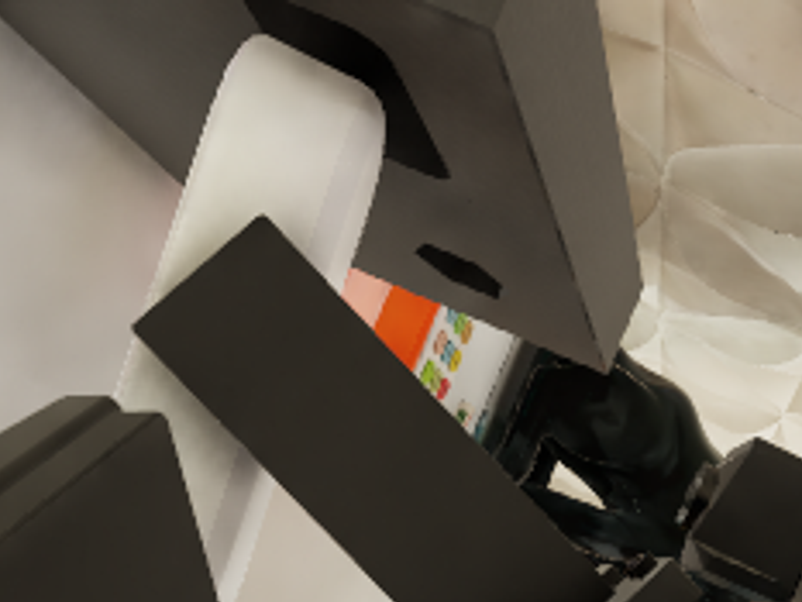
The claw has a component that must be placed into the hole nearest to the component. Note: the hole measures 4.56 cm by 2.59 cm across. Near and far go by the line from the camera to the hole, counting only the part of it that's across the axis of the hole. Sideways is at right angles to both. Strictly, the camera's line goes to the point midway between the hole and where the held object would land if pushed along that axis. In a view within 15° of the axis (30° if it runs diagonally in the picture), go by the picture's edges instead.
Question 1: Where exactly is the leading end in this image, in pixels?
(325, 81)

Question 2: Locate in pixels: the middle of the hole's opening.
(353, 93)

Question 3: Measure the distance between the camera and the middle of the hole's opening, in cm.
20.4 cm

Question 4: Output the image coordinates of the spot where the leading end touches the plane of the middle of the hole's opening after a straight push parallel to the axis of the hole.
(332, 64)

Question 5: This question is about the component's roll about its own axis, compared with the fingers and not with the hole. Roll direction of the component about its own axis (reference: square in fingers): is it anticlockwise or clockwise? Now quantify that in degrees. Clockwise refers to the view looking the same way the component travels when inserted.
8° clockwise

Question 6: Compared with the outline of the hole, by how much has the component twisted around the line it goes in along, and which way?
Clockwise, 20°.

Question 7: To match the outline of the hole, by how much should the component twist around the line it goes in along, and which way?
Anticlockwise, 20°.

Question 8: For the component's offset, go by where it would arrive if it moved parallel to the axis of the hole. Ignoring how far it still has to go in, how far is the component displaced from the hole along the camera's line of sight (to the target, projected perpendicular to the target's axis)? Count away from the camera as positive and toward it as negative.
-6.9 mm

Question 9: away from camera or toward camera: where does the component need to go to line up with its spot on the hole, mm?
away from camera, 6.9 mm

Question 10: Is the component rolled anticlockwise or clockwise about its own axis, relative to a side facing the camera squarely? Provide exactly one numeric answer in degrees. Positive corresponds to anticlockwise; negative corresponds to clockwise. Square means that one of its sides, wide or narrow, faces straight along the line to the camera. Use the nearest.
9

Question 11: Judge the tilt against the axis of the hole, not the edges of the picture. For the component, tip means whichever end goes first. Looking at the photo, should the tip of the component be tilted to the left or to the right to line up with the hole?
To the right.

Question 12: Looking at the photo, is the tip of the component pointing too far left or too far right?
It's pointing too far left.
